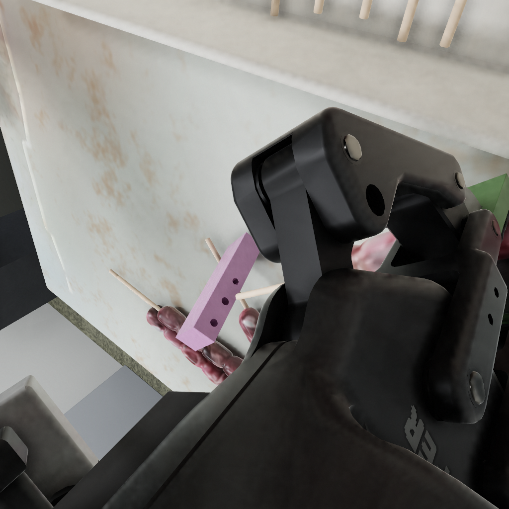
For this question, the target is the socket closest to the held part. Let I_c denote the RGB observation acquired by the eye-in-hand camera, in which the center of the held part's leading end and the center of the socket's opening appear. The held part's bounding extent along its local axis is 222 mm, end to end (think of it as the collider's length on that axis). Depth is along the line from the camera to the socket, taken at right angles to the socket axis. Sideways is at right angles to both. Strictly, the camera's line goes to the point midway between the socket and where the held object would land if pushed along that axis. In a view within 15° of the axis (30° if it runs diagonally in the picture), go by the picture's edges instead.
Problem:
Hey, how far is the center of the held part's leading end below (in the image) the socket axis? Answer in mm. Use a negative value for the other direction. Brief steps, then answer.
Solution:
Leading end at [237, 296], socket at [225, 301]
Gap along the axis ≈ 15.1 mm
Pushed straight in, it lands at [225, 303]
Its miss has a component of 2.4 px toward the bottom of the picture
Scale that way ≈ 1.5 px/mm
Offset = 2.4 / 1.5 = 1.6 mm
=> 1.6
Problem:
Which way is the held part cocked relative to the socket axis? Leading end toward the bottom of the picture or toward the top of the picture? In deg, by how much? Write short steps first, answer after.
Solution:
Leading end at [237, 296]
50 mm back along its center line: [293, 282]
If it were straight, that would be at [284, 269]
The difference has a component of 16.1 px toward the bottom of the picture
At about 1.83 px/mm, that's 16.1 / 1.83 = 8.8 mm
Its back end leans asin(8.8 / 50) = 10° that way, so its leading end points toward the top of the picture
=> Up, 10°
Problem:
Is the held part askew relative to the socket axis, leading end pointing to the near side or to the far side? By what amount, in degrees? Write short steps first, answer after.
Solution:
Leading end at [237, 296]
50 mm back along its center line: [293, 282]
If it were straight, that would be at [284, 269]
The difference has a component of 2.0 px to the far side
At about 1.31 px/mm, that's 2.0 / 1.31 = 1.5 mm
Its back end leans asin(1.5 / 50) = 2° that way, so its leading end points to the near side
=> Near side, 2°
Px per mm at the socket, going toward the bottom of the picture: 1.5
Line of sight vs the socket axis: 35°
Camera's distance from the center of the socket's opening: 27.2 cm
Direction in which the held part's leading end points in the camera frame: [-0.65, 0.23, 0.73]
